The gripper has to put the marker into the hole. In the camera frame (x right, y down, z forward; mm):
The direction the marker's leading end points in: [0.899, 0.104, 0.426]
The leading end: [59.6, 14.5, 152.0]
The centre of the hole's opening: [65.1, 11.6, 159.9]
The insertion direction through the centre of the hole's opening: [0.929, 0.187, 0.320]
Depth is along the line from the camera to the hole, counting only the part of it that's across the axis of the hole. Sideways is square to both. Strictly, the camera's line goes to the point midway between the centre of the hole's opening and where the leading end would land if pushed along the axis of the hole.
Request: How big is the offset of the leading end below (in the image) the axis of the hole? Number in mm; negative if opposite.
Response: 3.9
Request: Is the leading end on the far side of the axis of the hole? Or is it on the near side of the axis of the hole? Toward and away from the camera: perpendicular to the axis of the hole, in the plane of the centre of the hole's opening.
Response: Near side
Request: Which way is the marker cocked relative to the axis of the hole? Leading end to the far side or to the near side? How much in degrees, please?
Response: Far side, 7 degrees
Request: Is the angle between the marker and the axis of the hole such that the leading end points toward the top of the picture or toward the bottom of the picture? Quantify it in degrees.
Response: Up, 4 degrees
